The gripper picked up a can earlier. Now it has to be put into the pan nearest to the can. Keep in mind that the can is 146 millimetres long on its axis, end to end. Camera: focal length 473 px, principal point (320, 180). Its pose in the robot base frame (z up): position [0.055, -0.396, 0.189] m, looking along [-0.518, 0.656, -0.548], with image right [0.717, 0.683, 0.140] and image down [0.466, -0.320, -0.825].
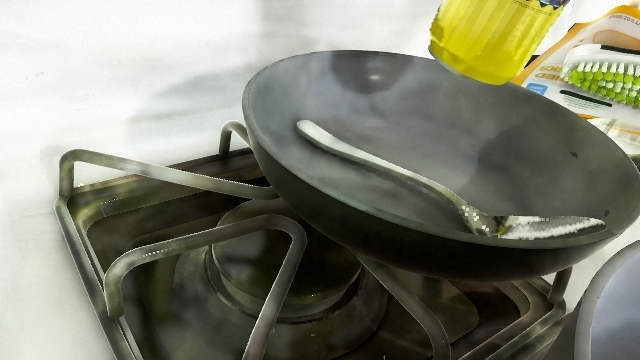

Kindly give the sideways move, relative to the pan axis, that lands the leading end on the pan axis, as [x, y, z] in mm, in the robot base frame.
[8.3, -33.1, 0.0]
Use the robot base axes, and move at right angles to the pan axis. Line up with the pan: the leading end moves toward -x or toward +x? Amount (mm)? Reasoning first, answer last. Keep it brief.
Move to the right ≈ -6.0 mm, along [0.91, 0.41, 0.00]
Move away from the viewer ≈ -33.6 mm, along [-0.41, 0.91, 0.00]
x: -6.0 × 0.91 + -33.6 × -0.41 = 8.3 mm
Answer: 8.3 mm +x
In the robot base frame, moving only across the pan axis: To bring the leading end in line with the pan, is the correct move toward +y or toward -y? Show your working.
Move to the right ≈ -6.0 mm, along [0.91, 0.41, 0.00]
Move away from the viewer ≈ -33.6 mm, along [-0.41, 0.91, 0.00]
y: -6.0 × 0.41 + -33.6 × 0.91 = -33.0 mm
Answer: -y
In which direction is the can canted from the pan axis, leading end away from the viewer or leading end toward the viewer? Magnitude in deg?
1 degree away
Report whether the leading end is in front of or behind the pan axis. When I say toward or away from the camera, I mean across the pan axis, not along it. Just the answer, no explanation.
behind
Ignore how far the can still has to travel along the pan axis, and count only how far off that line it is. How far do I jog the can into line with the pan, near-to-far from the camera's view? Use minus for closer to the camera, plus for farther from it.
-33.6 mm
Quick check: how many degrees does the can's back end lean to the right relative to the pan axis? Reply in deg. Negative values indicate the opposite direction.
13
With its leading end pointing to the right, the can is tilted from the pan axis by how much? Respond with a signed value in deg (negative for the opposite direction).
-13
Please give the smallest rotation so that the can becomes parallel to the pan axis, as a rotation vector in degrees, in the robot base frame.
[4, -12, 0]
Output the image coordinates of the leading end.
(464, 64)
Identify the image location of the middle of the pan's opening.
(436, 118)
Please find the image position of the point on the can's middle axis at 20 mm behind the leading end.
(484, 32)
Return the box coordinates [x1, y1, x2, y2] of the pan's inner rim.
[250, 52, 636, 240]
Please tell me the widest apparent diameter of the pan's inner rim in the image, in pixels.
398
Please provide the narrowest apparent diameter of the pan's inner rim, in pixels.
162
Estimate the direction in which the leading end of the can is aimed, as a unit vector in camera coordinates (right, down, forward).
[-0.34, 0.73, 0.60]
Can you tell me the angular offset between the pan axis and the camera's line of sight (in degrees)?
67
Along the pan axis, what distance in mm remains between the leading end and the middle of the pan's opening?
21.7 mm
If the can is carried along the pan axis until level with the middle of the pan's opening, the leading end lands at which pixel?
(453, 99)
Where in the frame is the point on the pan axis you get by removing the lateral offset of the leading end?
(447, 80)
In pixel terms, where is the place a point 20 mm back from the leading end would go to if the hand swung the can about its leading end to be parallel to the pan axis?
(476, 29)
